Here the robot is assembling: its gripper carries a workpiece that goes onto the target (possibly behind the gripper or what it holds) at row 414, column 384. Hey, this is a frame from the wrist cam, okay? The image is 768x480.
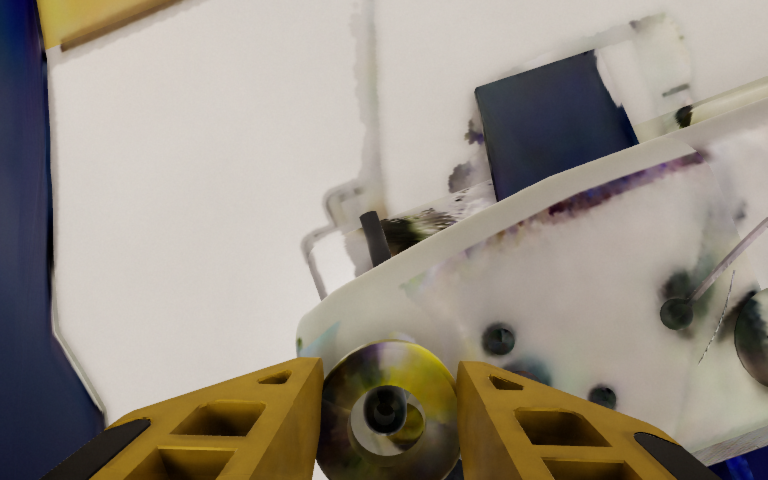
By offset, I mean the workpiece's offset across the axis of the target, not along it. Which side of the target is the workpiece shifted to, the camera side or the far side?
The camera side, 1.6 mm.
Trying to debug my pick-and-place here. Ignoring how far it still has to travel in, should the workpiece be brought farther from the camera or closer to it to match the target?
Farther
